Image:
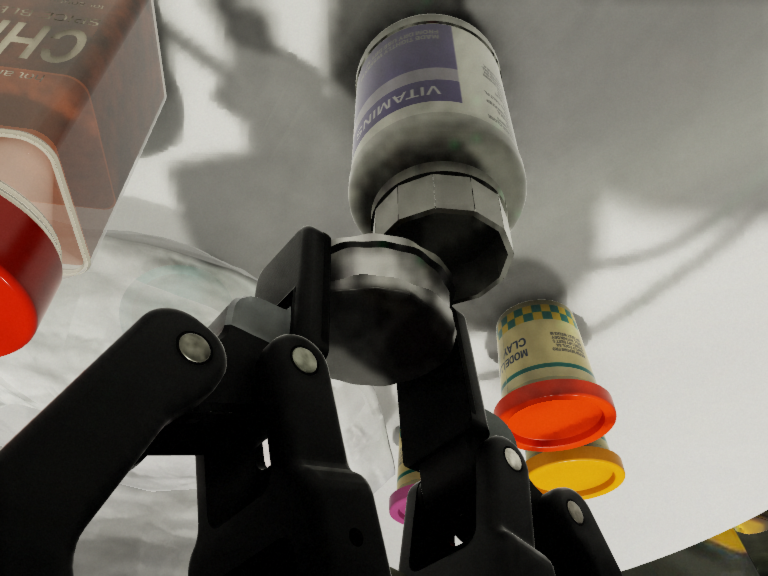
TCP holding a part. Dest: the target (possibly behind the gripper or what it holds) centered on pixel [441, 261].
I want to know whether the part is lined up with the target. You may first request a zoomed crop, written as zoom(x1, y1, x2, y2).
zoom(160, 50, 560, 450)
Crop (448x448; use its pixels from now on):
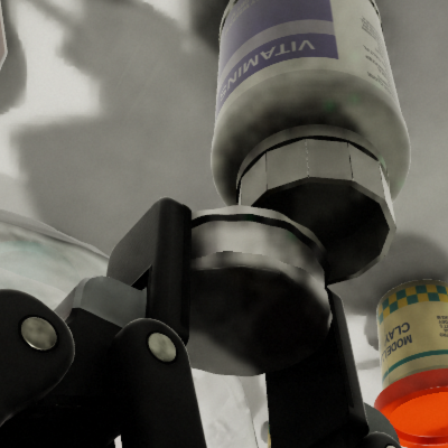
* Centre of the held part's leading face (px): [238, 271]
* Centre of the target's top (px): [315, 236]
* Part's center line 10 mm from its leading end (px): [236, 308]
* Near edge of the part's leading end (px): [232, 204]
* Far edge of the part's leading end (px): [243, 326]
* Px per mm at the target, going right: 4.7
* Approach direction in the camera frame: [0.00, -0.75, 0.66]
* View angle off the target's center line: 46°
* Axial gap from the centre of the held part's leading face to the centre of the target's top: 3.4 mm
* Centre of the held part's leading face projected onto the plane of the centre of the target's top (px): [238, 260]
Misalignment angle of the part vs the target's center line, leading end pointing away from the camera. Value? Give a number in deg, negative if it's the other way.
0
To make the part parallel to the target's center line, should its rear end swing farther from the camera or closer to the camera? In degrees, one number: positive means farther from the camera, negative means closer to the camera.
0
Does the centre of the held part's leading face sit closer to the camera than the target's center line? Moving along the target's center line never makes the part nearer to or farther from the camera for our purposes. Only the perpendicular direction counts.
No
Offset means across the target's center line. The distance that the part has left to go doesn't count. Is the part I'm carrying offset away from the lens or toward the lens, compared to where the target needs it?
It's offset away from the lens.
